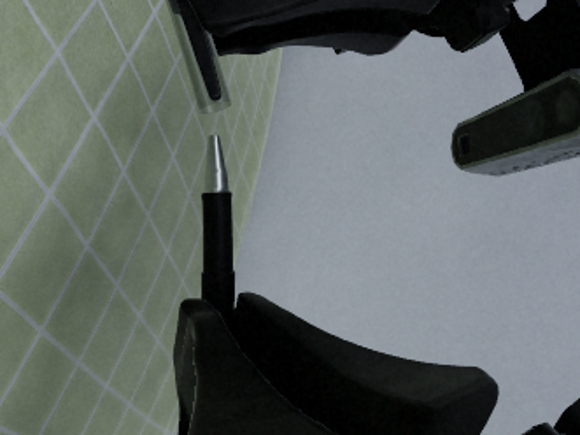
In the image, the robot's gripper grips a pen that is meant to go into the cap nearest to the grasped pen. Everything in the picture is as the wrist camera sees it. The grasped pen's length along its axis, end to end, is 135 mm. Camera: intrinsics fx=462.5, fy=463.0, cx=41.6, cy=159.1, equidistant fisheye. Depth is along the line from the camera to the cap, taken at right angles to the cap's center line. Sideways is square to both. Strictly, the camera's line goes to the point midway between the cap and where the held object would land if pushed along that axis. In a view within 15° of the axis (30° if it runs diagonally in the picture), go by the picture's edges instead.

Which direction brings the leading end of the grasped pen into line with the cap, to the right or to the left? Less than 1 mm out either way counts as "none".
Right

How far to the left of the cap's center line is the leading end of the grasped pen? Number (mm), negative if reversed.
+2.6

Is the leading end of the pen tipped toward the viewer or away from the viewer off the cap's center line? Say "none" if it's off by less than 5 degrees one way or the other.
none

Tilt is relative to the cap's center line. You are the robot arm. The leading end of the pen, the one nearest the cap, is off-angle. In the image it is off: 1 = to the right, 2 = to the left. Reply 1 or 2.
1

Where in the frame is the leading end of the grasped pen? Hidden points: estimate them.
(213, 135)

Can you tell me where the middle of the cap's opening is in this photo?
(215, 107)

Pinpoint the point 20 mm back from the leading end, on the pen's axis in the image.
(217, 210)

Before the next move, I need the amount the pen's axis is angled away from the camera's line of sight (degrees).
82

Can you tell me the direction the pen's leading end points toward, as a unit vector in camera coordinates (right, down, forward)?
[-0.02, -0.99, 0.10]

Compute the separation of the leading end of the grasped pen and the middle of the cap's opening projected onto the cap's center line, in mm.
6.9

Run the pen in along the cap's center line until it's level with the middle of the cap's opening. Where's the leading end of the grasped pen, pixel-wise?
(207, 111)
